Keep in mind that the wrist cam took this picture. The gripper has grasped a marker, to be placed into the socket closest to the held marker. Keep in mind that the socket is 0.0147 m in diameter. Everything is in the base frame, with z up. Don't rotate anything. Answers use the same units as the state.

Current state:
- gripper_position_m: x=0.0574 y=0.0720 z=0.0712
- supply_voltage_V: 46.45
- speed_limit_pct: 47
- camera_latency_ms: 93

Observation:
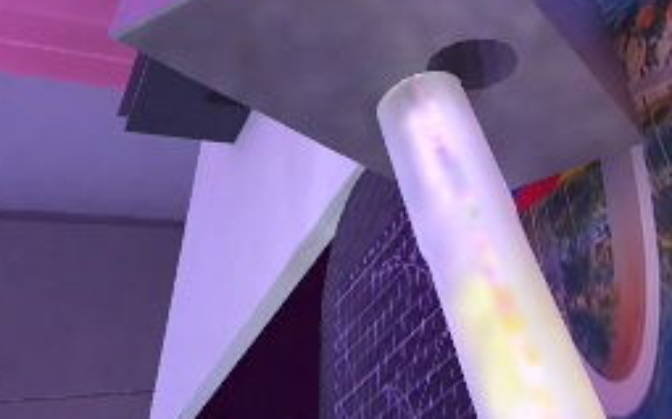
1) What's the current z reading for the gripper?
0.0712 m

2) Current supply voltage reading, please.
46.45 V

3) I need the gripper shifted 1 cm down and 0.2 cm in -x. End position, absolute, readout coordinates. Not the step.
x=0.0554 y=0.0720 z=0.0612
